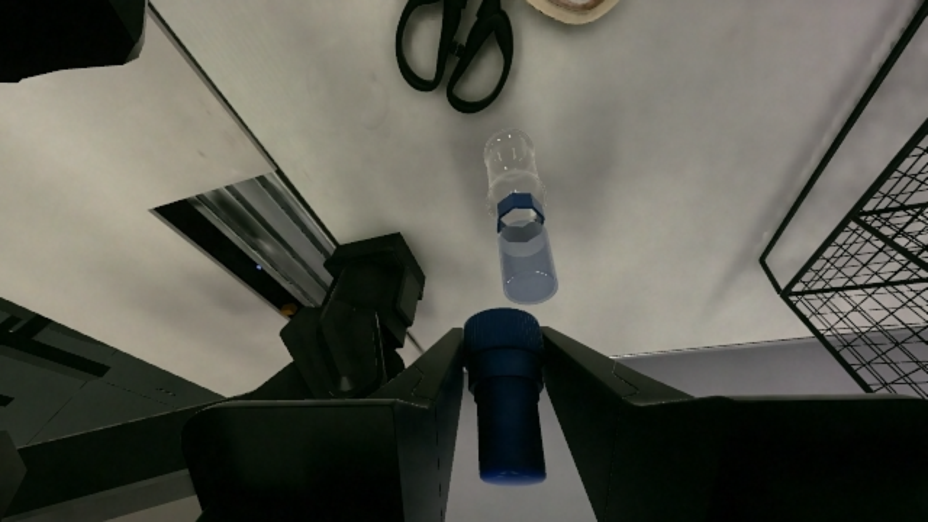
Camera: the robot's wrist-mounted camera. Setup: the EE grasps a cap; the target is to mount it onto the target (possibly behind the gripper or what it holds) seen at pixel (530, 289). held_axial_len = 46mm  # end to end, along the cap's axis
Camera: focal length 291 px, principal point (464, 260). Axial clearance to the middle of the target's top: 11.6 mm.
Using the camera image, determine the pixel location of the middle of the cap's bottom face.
(500, 329)
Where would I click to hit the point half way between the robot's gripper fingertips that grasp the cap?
(494, 340)
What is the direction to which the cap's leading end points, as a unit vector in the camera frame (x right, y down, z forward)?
[0.02, -0.72, 0.70]
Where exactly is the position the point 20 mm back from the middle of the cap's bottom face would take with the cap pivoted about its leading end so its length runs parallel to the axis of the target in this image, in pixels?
(504, 383)
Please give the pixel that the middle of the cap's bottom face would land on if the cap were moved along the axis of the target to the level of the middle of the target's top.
(499, 303)
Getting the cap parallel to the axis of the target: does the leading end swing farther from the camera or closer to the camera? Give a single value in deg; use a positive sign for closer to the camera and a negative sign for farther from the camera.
-1
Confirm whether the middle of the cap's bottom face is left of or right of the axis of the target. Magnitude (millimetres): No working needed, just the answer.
12.3 mm left
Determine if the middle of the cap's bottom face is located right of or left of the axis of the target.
left
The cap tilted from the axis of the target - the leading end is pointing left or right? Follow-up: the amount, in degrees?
1° left
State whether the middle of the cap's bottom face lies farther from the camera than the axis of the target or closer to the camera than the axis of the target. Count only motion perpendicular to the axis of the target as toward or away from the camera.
farther
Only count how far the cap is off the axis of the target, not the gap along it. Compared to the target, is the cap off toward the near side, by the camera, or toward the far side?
Toward the far side, 6.9 mm.
